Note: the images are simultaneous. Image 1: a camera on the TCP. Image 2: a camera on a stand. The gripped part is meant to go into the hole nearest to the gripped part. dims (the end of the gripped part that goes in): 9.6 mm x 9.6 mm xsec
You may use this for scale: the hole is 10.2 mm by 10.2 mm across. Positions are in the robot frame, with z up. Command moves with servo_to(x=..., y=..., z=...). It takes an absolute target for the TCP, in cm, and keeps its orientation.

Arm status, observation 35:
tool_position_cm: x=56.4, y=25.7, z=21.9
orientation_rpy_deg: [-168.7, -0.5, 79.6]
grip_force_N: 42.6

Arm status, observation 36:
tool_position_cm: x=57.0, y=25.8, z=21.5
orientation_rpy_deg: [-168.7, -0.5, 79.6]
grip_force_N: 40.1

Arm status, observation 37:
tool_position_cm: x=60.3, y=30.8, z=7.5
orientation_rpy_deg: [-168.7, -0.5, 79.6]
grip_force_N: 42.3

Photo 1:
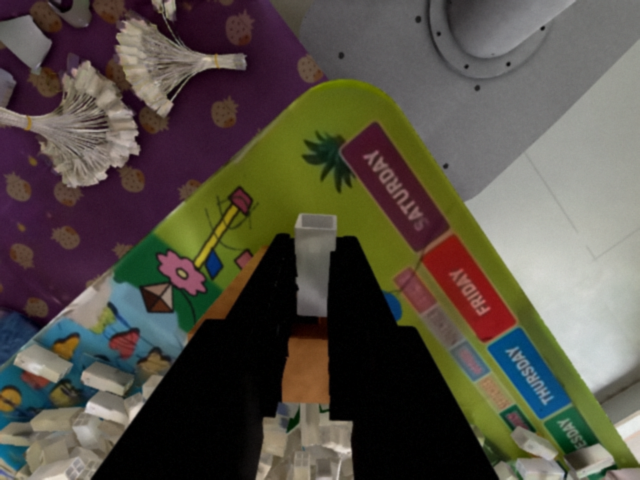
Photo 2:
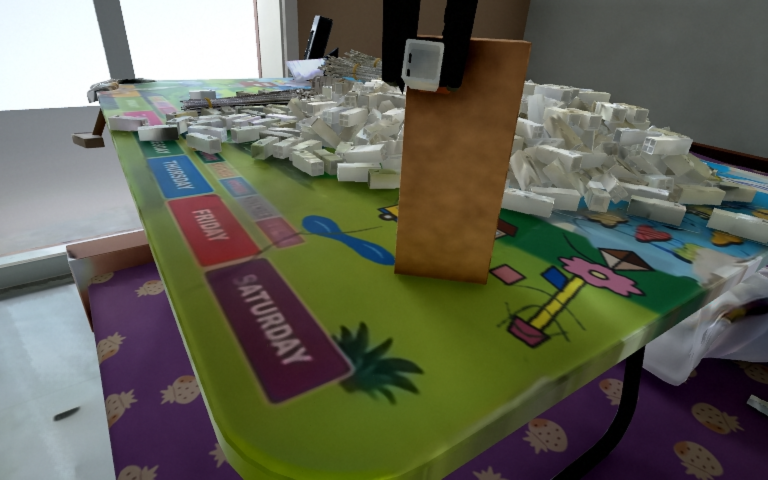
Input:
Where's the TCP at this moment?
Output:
x=60.3, y=30.8, z=7.5
